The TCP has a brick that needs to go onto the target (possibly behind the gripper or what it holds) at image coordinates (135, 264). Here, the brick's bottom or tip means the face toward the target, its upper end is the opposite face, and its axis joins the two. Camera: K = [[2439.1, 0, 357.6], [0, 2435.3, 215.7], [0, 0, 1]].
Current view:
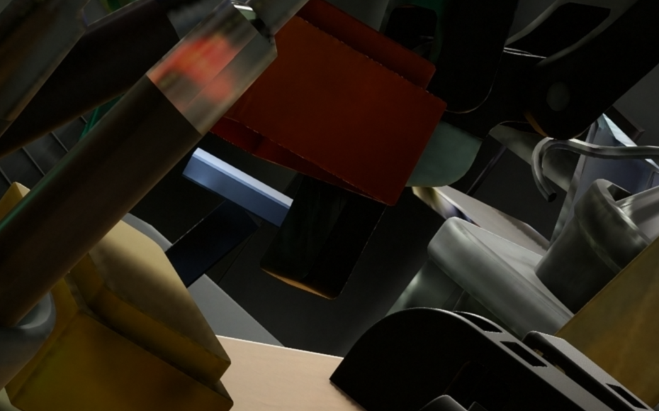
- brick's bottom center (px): (246,139)
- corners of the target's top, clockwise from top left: (41,169), (160,243), (238,368), (105,288)
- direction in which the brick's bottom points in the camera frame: [-0.46, 0.89, -0.05]
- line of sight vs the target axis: 80 deg
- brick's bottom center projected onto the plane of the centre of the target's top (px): (146,274)
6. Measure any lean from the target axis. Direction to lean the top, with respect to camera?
Toward the camera.
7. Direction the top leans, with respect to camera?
Away from the camera.
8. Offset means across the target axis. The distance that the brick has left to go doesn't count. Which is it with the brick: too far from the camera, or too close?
Too close to the camera, 1.7 mm.
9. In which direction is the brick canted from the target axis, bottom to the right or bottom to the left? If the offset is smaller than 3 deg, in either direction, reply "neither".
right
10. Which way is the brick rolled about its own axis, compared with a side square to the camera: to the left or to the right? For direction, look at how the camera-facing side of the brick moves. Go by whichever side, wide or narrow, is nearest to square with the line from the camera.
right
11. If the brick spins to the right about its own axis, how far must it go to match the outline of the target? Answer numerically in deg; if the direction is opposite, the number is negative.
1
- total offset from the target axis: 3.2 mm
